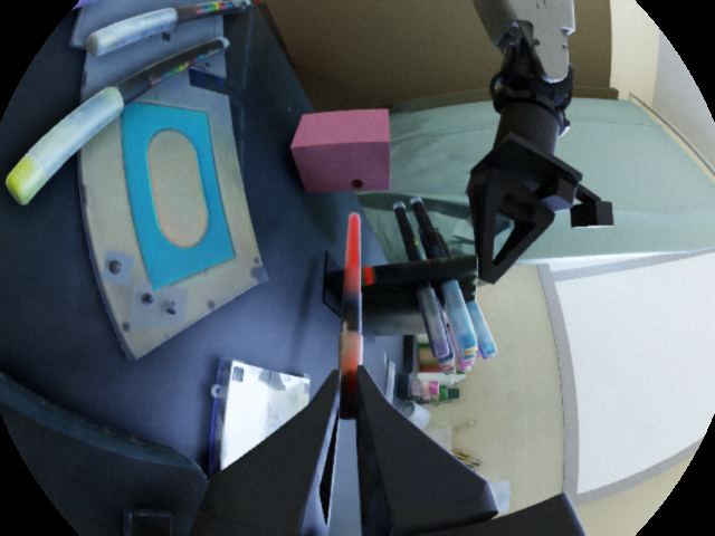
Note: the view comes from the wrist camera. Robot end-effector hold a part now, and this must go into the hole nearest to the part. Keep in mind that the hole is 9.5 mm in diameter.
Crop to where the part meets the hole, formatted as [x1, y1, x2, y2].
[300, 140, 420, 260]
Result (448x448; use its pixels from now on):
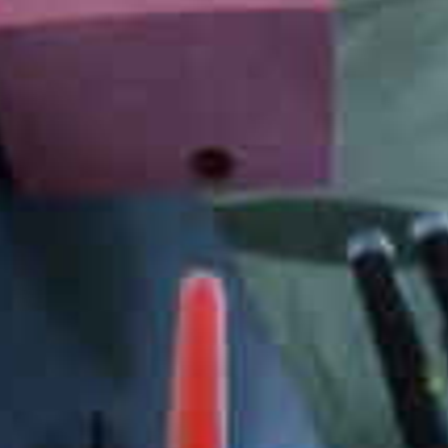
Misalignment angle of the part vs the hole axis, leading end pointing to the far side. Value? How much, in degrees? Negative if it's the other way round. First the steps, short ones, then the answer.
If it were straight, the part would be seen about 52° from end-on
It's seen about 38° from end-on
Its tail end leans 52 - 38 = 14° to the near side, so its leading end points to the far side
Answer: 14
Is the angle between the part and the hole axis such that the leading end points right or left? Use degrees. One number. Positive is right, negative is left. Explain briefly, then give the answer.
Leading end at [201, 282]
30 mm back along its center line: [197, 395]
If it were straight, that would be at [191, 422]
The difference has a component of 4.3 px right
At about 6.07 px/mm, that's 4.3 / 6.07 = 0.7 mm
Its tail end leans asin(0.7 / 30) = 1° that way, so its leading end points left
Answer: -1
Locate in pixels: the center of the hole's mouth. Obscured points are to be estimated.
[211, 164]
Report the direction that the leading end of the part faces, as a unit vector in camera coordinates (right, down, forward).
[0.01, -0.76, 0.65]
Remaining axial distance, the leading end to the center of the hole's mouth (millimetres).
32.5 mm
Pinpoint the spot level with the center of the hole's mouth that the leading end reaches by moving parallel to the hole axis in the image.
[210, 158]
